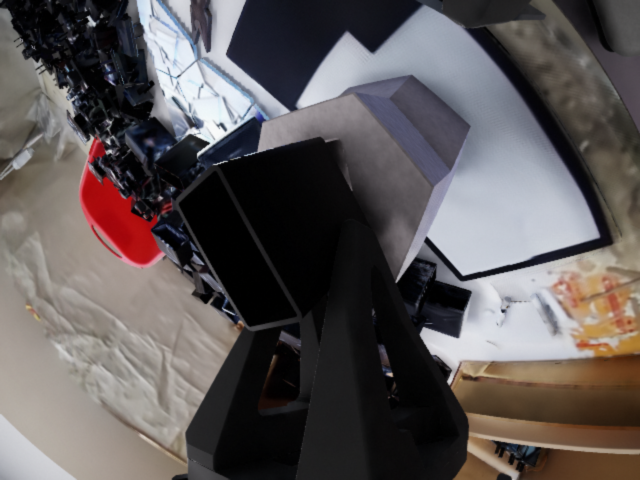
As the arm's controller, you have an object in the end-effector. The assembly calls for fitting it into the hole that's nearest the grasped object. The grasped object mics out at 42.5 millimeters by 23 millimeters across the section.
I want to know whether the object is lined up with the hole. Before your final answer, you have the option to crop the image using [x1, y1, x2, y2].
[210, 60, 500, 350]
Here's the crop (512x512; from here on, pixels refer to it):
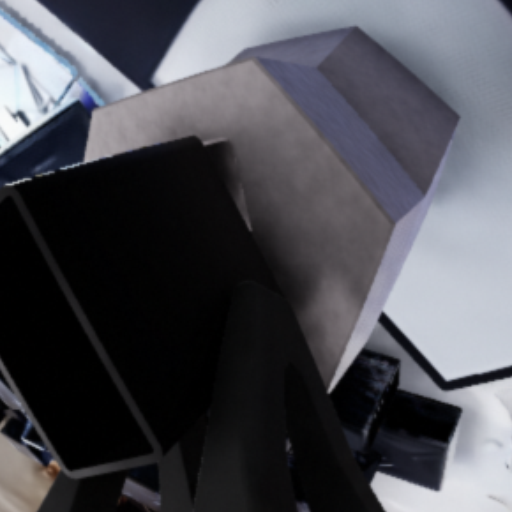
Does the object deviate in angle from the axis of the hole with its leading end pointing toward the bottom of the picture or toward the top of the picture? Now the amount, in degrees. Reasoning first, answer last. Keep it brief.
Leading end at [205, 245]
50 mm back along its center line: [43, 344]
If it were straight, that would be at [32, 324]
The difference has a component of 22.4 px toward the bottom of the picture
At about 6.99 px/mm, that's 22.4 / 6.99 = 3.2 mm
Its rear end leans asin(3.2 / 50) = 4° that way, so its leading end points toward the top of the picture
Answer: up, 4 deg
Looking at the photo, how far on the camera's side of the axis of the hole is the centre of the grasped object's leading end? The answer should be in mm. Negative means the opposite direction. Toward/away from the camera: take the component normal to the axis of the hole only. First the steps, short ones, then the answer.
Leading end at [205, 245], hole at [202, 248]
Gap along the axis ≈ 3.0 mm
Pushed straight in, it lands at [212, 242]
Its miss has a component of 11.3 px nearer to the camera
Scale that way ≈ 3.93 px/mm
Offset = 11.3 / 3.93 = 2.9 mm
Answer: 2.9
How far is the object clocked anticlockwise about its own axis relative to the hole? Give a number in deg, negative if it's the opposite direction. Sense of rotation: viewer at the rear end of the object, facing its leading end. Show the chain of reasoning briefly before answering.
Across its leading end, its midline runs from [157, 156] to [252, 333]
Matched to the hole, that would run from [179, 146] to [229, 338]
So it's rolled about 16° anticlockwise
Answer: 16
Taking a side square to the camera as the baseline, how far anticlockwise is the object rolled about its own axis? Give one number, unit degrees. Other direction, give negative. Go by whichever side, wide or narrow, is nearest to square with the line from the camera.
-3
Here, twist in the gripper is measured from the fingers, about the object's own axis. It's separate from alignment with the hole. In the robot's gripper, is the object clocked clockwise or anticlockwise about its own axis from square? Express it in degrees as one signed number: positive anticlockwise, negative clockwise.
5
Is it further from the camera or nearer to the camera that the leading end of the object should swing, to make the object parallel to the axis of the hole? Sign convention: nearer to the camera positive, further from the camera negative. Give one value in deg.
0
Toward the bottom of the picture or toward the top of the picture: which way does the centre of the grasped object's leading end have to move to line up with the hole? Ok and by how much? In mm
down, 0.4 mm
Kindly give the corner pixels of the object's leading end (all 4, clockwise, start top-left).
[120, 181], [198, 130], [297, 316], [211, 348]
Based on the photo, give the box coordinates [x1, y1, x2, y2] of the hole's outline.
[133, 135, 274, 346]
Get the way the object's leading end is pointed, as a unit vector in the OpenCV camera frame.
[0.48, -0.38, 0.79]
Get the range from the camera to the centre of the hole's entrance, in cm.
12.6 cm
